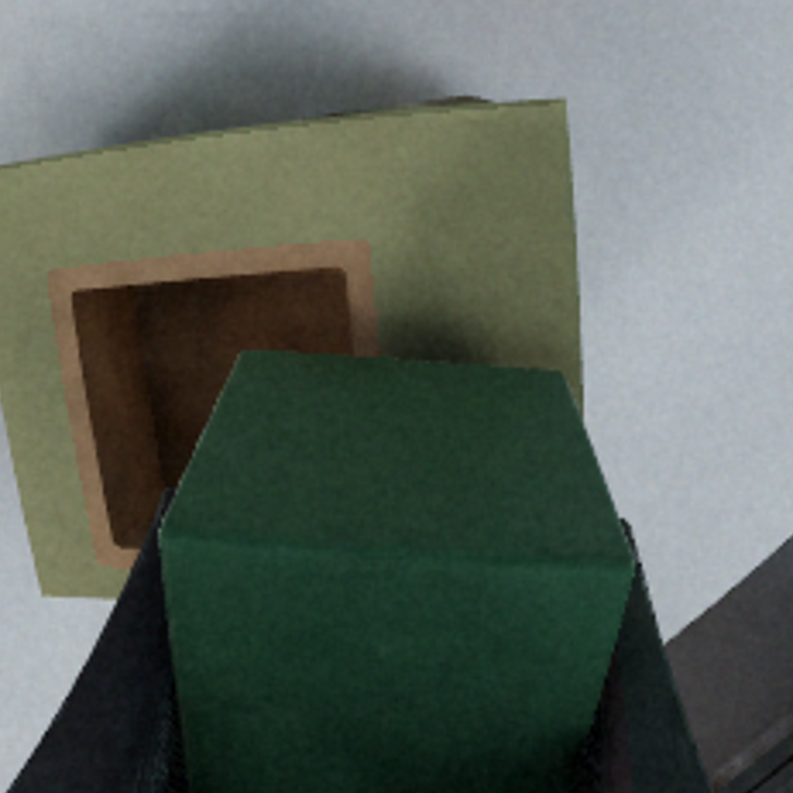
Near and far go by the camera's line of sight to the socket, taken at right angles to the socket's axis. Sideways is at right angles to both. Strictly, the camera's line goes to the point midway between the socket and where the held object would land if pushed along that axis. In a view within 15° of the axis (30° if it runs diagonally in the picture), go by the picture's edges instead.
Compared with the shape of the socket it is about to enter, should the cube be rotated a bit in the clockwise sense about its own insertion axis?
No

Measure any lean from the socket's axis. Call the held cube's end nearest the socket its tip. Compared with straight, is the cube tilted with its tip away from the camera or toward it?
It's tilted with its tip toward the camera.

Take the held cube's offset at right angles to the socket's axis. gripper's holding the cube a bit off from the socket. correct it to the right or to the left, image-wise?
to the left

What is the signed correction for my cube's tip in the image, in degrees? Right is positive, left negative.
8.3°
